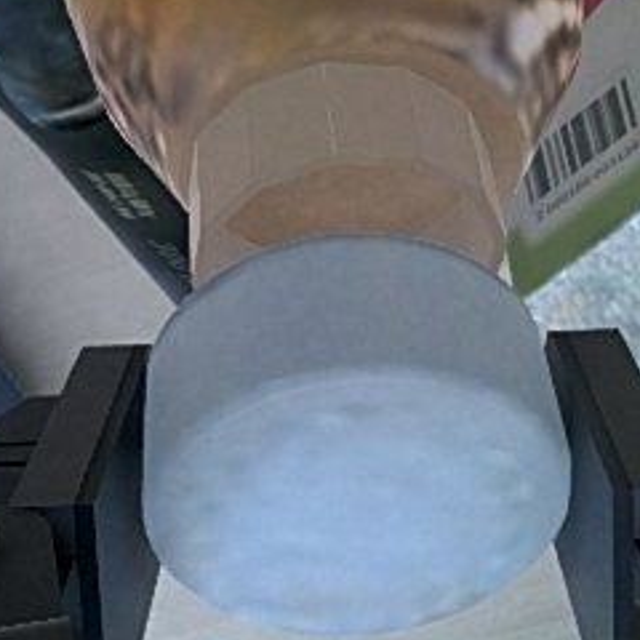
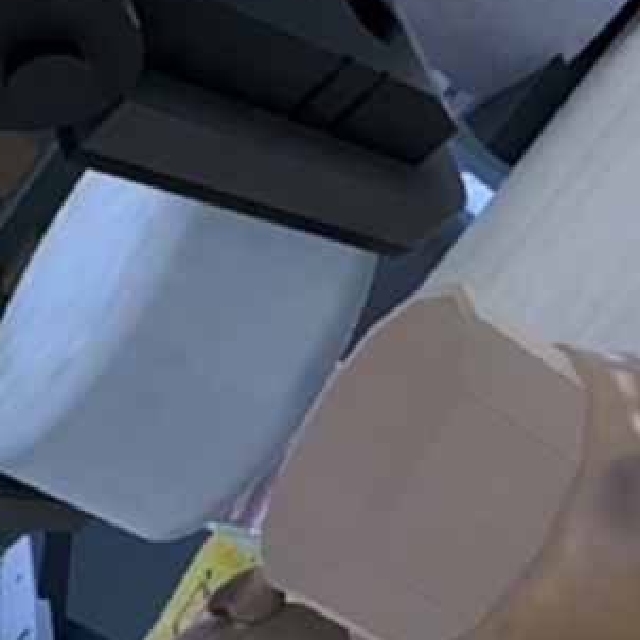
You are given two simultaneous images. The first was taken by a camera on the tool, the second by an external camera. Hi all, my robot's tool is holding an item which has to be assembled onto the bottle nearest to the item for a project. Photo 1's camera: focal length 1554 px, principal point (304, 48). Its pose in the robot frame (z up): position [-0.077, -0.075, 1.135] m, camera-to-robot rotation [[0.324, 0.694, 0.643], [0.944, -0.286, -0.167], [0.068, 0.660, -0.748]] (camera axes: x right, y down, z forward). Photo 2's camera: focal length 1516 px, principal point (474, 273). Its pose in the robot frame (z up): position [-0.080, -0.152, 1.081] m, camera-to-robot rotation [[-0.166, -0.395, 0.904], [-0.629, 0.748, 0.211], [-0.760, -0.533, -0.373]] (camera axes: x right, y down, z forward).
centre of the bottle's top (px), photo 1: (350, 265)
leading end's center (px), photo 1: (344, 374)
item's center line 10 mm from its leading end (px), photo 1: (353, 456)
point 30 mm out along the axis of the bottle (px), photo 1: (380, 519)
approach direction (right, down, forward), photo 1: [-0.07, -0.66, 0.75]
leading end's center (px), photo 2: (253, 342)
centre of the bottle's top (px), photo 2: (361, 429)
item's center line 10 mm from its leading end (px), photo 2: (159, 290)
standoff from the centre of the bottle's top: 14 mm
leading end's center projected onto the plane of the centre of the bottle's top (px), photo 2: (373, 419)
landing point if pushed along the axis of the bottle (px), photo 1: (332, 266)
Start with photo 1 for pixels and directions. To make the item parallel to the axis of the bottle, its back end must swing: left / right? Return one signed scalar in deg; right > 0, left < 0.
0
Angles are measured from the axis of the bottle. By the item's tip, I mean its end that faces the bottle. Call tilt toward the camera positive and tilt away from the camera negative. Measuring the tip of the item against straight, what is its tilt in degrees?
-5°
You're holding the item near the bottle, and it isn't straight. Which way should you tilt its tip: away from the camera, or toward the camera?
toward
